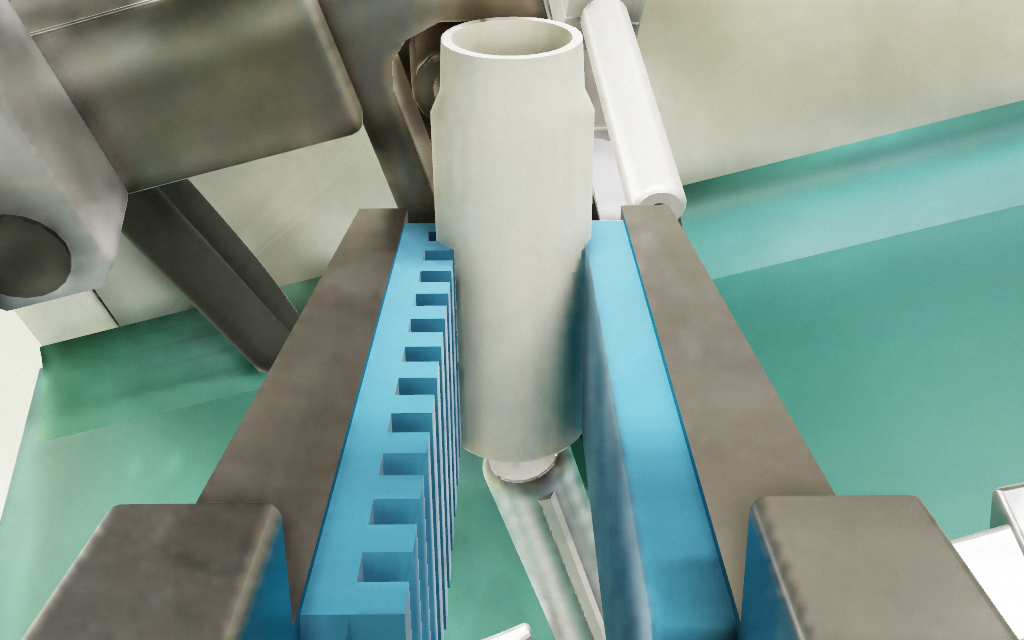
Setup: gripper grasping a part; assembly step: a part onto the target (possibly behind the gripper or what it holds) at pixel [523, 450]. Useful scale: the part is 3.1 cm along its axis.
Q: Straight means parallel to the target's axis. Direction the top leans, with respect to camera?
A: Away from the camera.

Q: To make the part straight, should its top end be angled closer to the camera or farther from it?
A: It should be angled closer to the camera.

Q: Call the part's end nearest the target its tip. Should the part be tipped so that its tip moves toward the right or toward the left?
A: Its tip should move toward the right.

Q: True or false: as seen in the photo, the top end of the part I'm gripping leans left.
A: False
